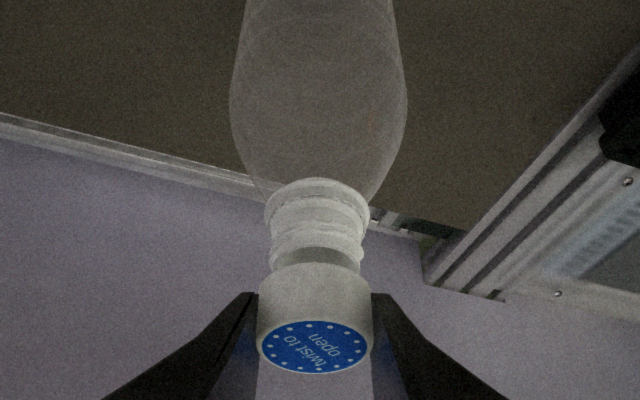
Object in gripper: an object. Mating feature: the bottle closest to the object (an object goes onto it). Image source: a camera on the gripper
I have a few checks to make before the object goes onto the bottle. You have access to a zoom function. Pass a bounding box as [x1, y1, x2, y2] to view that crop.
[210, 180, 410, 380]
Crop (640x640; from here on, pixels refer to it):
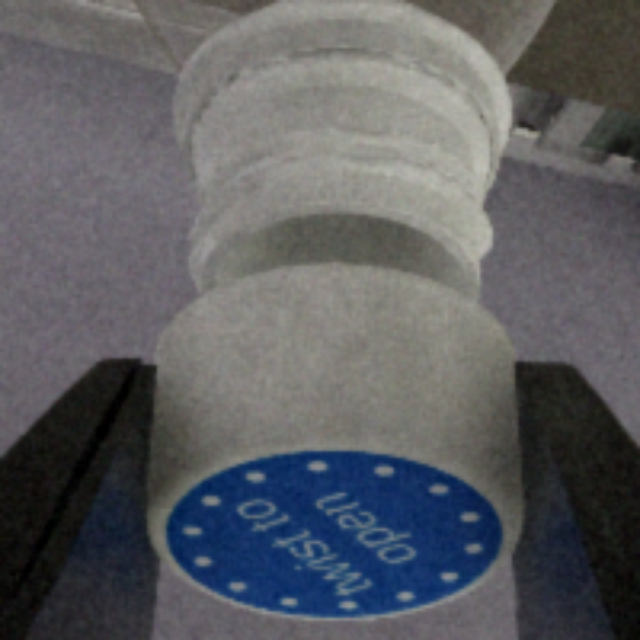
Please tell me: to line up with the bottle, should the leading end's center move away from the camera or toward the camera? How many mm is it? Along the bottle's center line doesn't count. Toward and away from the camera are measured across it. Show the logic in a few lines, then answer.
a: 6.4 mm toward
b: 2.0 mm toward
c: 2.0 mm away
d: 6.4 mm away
Leading end at (335,371), bottle at (340,291)
Gap along the axis ≈ 9.6 mm
Pushed straight on, it lands at (337,278)
Its miss has a component of 13.3 px toward the camera
Scale that way ≈ 6.6 px/mm
Offset = 13.3 / 6.6 = 2.0 mm
So: c
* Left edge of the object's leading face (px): (154,369)
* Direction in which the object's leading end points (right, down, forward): [0.00, -0.73, 0.69]
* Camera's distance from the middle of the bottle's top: 16.0 cm
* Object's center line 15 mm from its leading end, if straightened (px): (332,536)
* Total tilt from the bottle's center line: 1 degree
